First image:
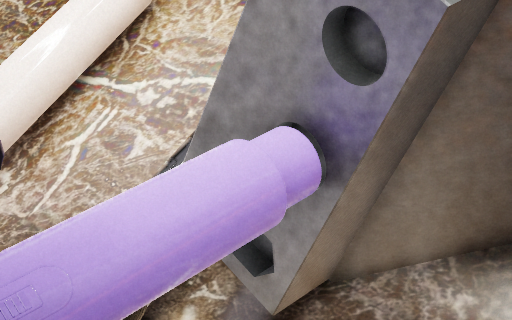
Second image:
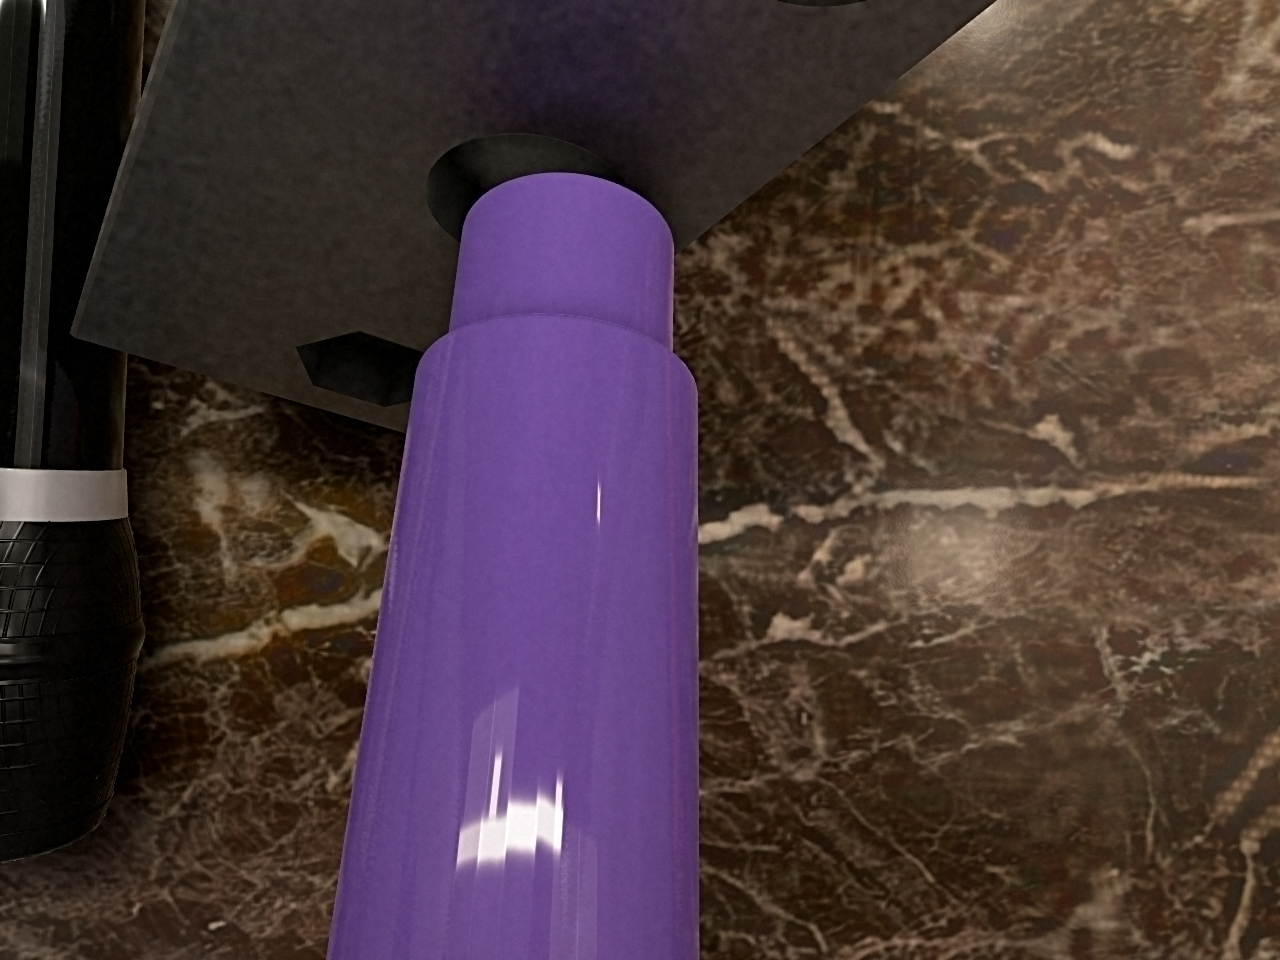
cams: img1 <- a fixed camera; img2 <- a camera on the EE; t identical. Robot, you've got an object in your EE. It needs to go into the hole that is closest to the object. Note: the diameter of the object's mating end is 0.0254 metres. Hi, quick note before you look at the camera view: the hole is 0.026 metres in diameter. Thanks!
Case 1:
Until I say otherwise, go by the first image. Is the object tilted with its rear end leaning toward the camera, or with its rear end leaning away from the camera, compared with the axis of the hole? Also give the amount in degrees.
0°
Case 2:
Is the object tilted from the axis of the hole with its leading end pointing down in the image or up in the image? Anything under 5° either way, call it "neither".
neither
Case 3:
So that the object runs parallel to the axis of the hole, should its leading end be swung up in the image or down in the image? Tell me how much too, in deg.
0°
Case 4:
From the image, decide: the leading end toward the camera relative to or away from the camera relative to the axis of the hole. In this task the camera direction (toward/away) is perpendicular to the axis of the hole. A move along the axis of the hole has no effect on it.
Toward
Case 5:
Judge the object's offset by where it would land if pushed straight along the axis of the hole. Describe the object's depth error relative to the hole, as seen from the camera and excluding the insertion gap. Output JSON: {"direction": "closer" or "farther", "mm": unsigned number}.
{"direction": "closer", "mm": 6.2}
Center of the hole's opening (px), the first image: (297, 157)
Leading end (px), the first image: (294, 160)
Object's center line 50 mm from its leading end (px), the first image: (185, 219)
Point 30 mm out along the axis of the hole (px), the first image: (236, 191)
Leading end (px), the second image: (569, 238)
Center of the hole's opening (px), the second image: (530, 206)
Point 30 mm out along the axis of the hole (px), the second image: (510, 420)
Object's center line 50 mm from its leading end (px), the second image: (539, 646)
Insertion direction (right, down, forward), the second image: [0.03, -0.92, 0.39]
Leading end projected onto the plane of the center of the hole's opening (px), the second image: (572, 192)
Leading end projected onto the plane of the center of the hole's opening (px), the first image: (308, 152)
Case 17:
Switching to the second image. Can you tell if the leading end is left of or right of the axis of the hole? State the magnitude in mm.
Right, 5.1 mm
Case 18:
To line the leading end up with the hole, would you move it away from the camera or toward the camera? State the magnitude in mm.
Away, 3.6 mm
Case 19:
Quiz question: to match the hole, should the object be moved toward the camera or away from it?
Away from it
